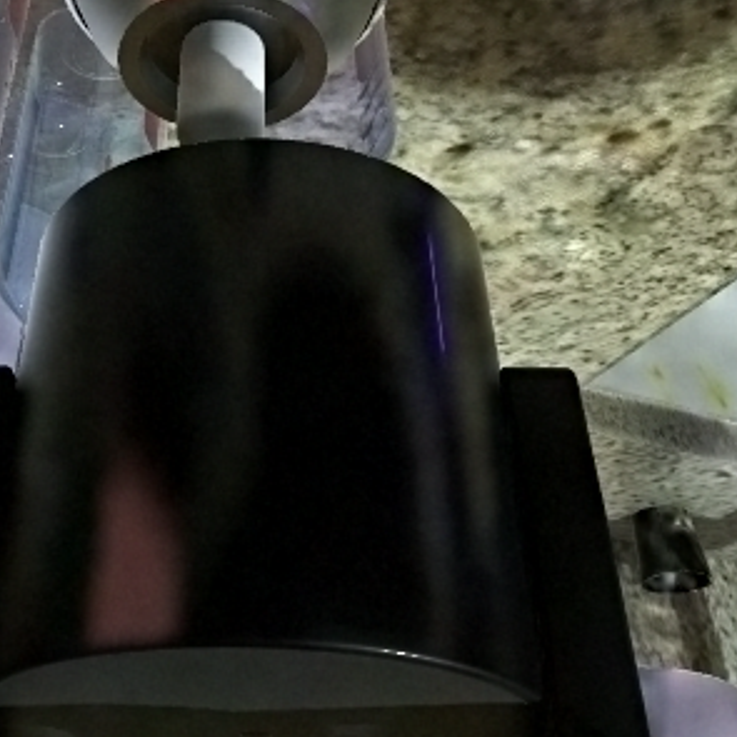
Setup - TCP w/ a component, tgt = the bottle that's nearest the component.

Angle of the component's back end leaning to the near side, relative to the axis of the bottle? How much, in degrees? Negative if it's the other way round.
+1

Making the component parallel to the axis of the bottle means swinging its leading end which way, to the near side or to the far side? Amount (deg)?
1 deg to the near side

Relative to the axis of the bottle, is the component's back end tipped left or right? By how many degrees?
0 deg

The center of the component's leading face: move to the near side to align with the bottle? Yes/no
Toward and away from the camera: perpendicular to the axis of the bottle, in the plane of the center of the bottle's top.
No

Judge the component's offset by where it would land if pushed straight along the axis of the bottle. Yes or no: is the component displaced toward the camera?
Yes

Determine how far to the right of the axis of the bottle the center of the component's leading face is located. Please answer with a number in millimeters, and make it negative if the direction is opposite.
+5
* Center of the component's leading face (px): (258, 278)
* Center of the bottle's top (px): (220, 141)
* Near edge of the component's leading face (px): (263, 136)
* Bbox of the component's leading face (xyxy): [39, 137, 480, 383]
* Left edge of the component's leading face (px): (40, 273)
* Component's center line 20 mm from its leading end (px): (257, 442)
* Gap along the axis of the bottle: 22 mm
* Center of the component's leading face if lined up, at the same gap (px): (216, 285)
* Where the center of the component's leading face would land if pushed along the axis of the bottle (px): (257, 133)
